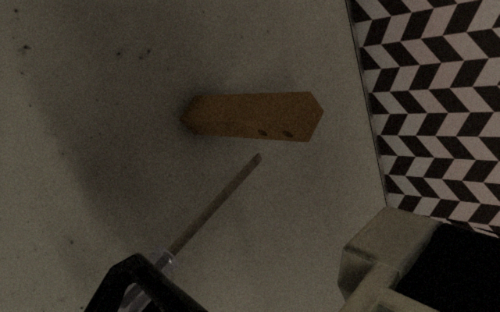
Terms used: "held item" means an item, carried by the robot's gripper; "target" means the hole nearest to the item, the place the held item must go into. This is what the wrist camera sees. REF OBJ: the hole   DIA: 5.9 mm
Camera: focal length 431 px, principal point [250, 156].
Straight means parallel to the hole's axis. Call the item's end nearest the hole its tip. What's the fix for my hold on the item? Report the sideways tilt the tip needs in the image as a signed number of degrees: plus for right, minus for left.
-12°
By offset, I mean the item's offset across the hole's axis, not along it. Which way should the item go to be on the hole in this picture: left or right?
left
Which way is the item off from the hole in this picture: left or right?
right
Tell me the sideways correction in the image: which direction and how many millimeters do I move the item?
Left, 5.1 mm
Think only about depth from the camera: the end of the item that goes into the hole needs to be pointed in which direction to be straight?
Toward the camera
